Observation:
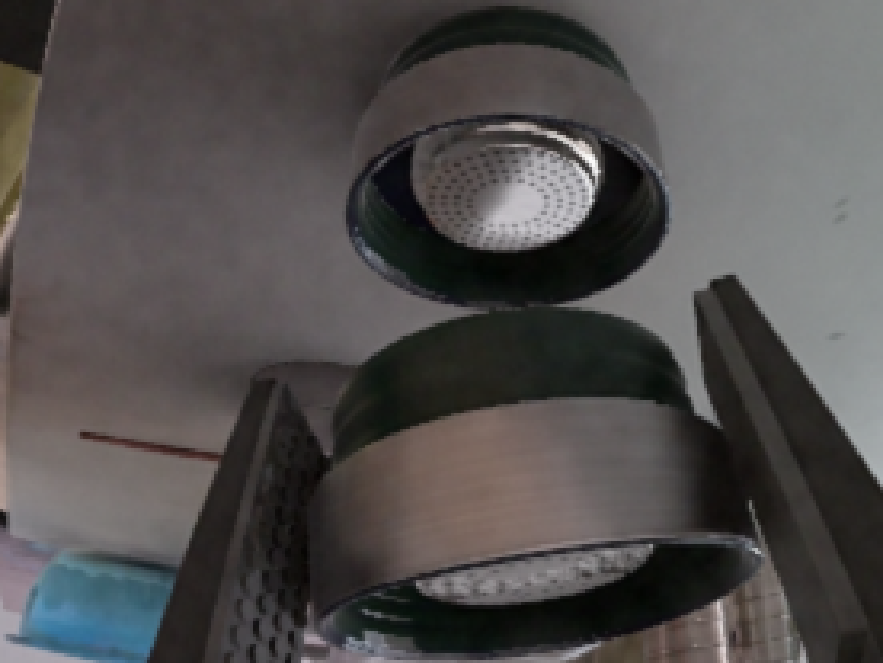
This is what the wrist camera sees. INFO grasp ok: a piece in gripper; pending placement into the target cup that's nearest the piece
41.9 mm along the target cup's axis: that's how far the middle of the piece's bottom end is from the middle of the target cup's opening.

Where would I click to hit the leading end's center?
(508, 408)
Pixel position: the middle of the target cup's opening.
(508, 230)
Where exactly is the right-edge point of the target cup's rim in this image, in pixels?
(663, 227)
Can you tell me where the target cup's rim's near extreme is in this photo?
(506, 120)
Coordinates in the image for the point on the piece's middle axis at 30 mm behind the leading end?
(535, 574)
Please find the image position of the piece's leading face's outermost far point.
(512, 475)
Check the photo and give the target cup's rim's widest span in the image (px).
308 px
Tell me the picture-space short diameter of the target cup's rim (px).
187 px
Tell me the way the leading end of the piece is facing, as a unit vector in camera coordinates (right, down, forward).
[-0.16, -0.75, 0.64]
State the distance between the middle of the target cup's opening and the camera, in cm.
15.6 cm
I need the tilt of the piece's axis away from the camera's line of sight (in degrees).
62°
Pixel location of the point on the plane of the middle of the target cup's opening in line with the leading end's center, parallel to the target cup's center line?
(504, 213)
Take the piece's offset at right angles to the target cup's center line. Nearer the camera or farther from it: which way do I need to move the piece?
Farther from it.
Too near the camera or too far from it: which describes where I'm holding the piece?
Too near the camera.
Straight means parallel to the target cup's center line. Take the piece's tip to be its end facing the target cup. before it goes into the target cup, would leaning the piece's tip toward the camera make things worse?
no
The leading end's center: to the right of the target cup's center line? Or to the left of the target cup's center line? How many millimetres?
Left, 0.9 mm
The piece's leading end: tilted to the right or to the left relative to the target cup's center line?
Left
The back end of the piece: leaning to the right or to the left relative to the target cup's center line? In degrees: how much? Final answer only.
Right, 6°
